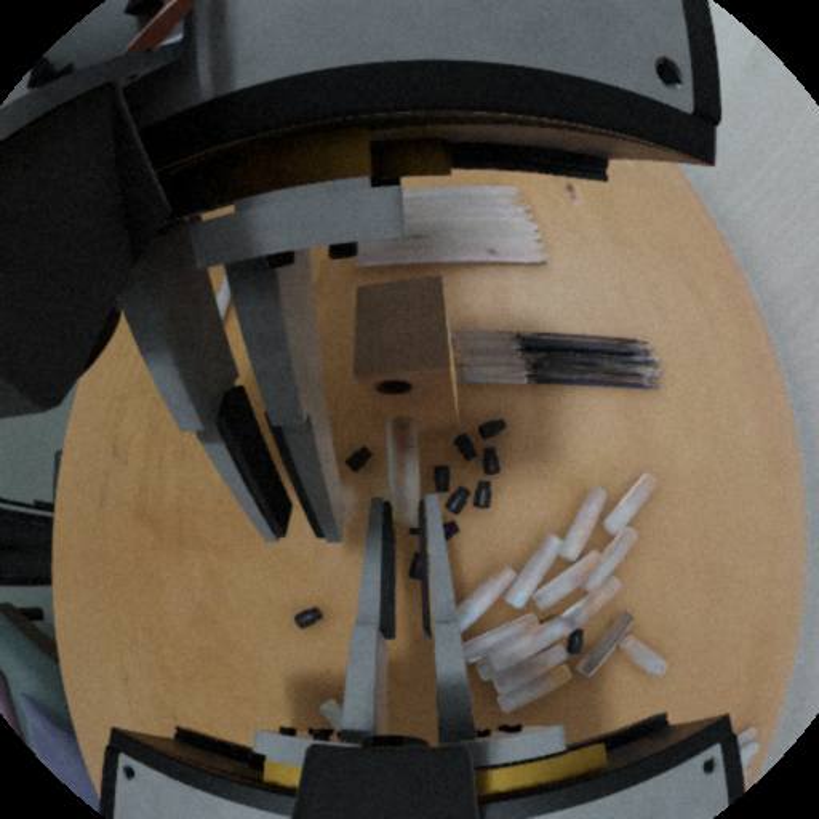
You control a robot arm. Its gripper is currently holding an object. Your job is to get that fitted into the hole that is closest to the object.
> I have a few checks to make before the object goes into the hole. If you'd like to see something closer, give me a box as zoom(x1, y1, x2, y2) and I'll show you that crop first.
zoom(300, 350, 480, 530)
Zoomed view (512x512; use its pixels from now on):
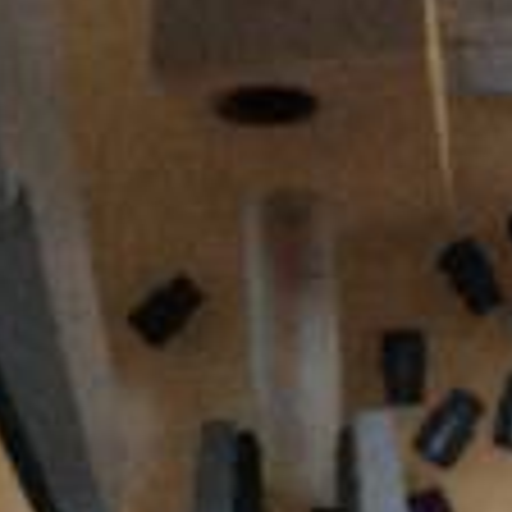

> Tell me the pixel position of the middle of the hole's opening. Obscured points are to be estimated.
[265, 107]

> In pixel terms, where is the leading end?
[288, 196]

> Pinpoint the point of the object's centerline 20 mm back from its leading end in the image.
[295, 357]

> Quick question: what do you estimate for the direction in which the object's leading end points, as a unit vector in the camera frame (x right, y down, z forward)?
[-0.04, -0.96, 0.29]

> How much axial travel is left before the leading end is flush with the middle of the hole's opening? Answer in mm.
7.7 mm

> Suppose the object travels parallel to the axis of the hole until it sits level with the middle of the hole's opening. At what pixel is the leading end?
[286, 138]

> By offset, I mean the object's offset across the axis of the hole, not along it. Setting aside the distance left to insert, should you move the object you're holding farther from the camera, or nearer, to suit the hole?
Nearer

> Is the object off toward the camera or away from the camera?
away from the camera
